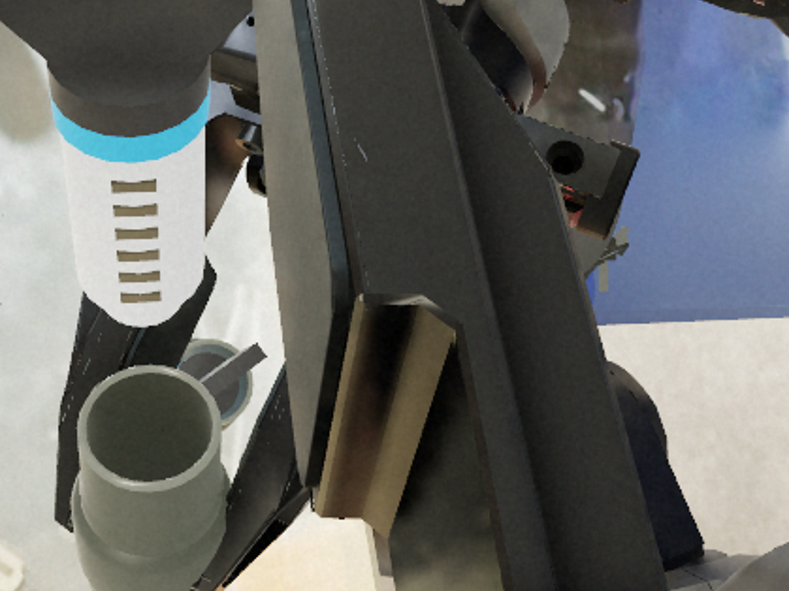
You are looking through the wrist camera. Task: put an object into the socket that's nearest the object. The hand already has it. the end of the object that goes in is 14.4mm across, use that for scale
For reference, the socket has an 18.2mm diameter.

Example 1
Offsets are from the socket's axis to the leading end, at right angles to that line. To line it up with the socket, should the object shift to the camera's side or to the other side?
the other side

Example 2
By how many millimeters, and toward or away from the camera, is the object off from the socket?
5.7 mm toward the camera.

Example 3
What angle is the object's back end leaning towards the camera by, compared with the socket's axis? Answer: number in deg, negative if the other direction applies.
-1
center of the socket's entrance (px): (149, 423)
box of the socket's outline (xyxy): [85, 370, 213, 480]
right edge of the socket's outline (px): (213, 419)
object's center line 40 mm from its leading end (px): (126, 33)
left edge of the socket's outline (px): (85, 427)
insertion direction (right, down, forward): [-0.05, 0.64, 0.77]
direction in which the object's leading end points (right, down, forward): [-0.04, 0.65, 0.76]
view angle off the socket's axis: 31 deg
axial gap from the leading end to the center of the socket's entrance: 39.4 mm
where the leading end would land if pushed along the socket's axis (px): (151, 458)
